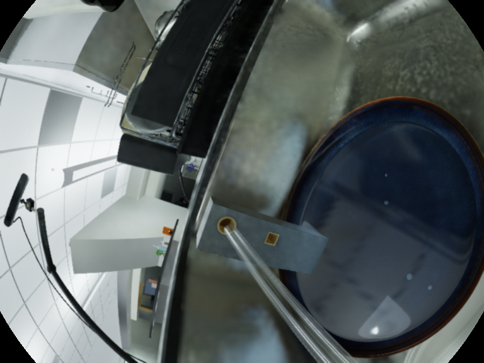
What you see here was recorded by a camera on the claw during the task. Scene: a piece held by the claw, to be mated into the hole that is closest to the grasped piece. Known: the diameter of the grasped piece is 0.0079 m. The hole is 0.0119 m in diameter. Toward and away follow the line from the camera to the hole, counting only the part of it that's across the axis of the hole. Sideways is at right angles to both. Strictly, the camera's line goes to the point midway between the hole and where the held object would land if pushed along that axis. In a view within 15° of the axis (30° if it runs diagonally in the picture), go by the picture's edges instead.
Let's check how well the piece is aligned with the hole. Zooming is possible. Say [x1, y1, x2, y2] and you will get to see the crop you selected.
[180, 180, 280, 280]
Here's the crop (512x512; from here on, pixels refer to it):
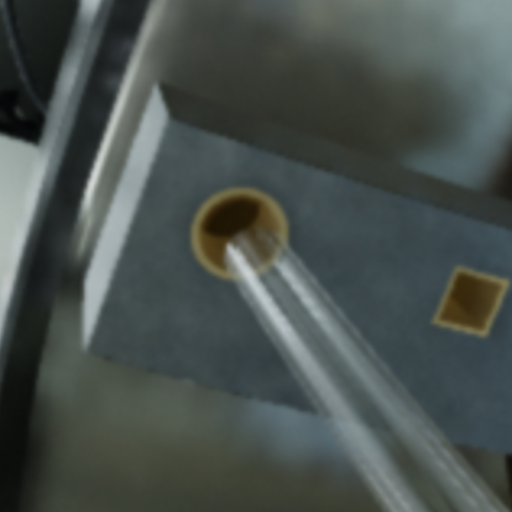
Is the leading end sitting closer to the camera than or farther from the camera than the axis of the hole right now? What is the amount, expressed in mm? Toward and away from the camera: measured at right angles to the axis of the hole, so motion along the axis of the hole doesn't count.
3.2 mm closer
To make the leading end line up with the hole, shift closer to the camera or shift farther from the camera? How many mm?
3.2 mm farther
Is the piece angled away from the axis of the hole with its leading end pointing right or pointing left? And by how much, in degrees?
5 deg left
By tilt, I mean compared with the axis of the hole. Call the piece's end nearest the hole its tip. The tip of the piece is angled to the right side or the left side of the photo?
It is angled to the left side.
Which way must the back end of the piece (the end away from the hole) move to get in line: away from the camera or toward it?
Toward it
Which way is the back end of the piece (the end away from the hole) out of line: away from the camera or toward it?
Away from the camera
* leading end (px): (254, 254)
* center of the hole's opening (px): (239, 234)
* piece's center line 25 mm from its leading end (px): (322, 349)
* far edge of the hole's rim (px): (255, 268)
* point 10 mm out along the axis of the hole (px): (250, 257)
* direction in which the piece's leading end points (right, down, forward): [-0.34, -0.17, 0.93]
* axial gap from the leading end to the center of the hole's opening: 17.7 mm
